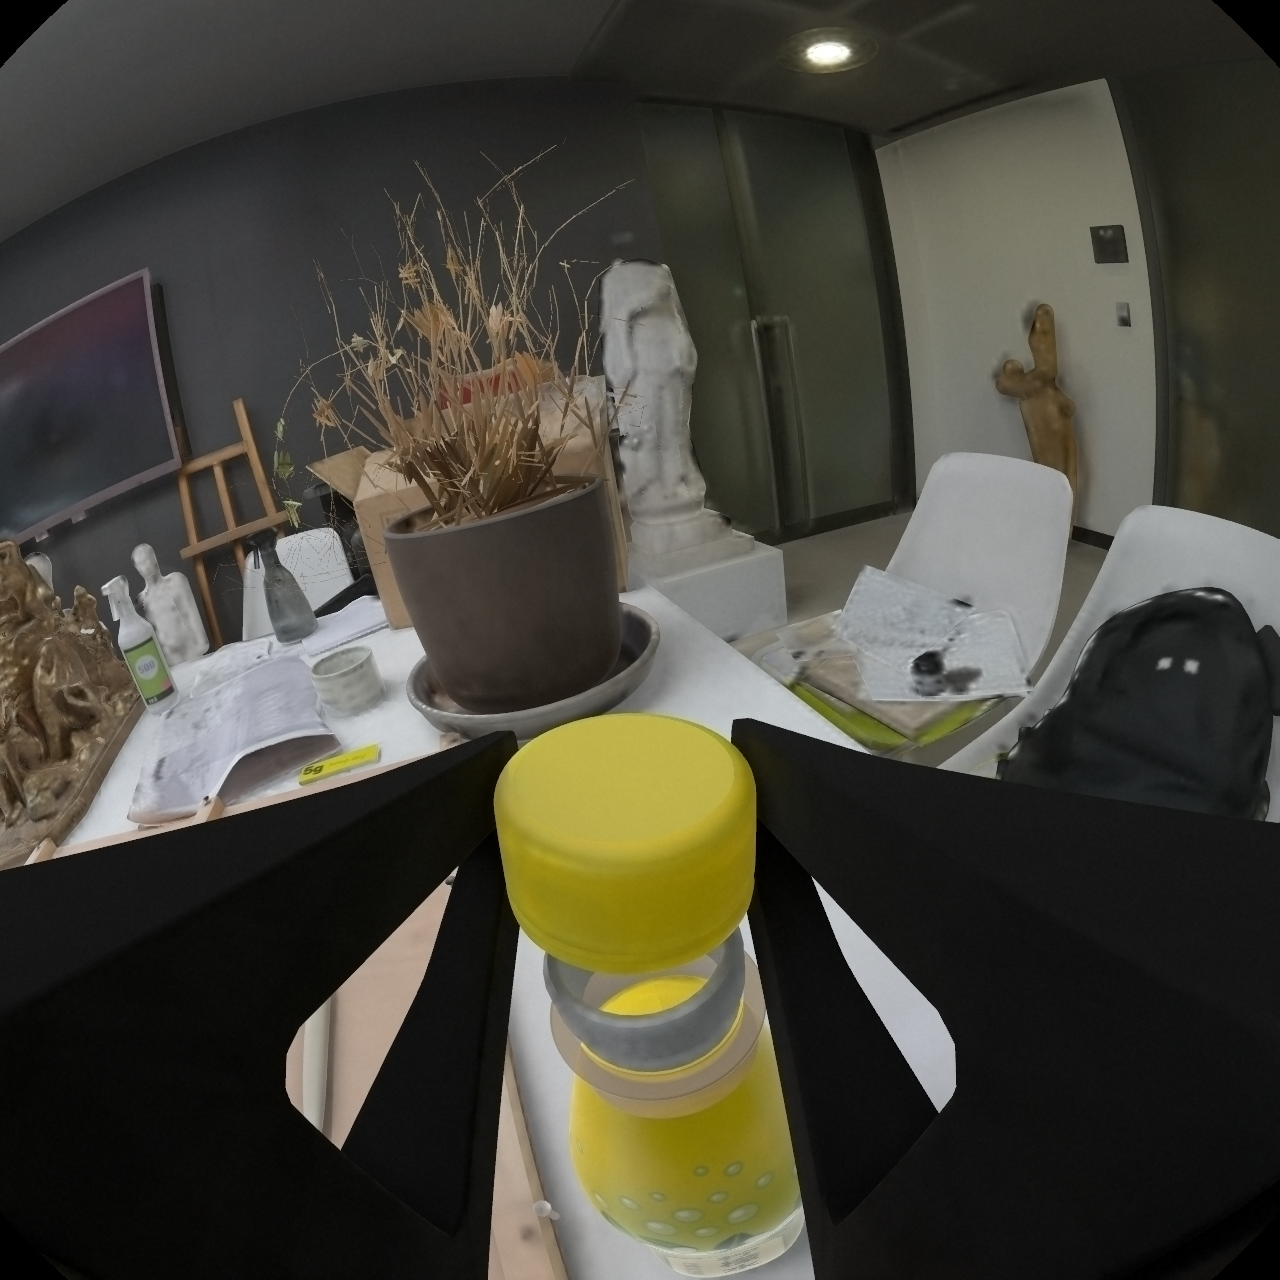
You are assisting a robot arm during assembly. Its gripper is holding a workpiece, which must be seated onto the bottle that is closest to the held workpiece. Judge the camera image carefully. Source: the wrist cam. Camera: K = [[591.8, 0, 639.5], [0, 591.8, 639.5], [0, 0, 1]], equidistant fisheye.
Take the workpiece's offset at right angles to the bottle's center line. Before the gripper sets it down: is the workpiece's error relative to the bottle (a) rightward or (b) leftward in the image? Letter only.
a
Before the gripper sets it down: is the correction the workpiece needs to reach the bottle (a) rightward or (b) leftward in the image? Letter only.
b
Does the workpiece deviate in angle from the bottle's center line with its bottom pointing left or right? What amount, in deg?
Left, 7°
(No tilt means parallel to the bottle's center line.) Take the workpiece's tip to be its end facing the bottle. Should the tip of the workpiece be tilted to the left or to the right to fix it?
The tip should be tilted to the right.
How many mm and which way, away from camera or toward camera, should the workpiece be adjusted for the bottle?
4.9 mm toward the camera.
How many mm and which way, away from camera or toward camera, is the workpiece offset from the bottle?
4.9 mm away from the camera.
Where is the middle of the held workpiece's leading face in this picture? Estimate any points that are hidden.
[631, 882]
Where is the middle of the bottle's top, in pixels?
[639, 945]
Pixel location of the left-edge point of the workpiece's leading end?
[510, 898]
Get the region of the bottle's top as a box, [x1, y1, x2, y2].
[544, 875, 737, 1028]
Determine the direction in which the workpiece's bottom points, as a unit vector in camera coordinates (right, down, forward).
[0.04, 0.93, 0.37]
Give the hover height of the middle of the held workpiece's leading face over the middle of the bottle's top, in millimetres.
7.3 mm
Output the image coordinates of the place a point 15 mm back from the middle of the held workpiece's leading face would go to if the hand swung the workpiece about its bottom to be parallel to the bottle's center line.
[609, 795]
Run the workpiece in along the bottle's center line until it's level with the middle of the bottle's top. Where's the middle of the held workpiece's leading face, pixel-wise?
[639, 916]
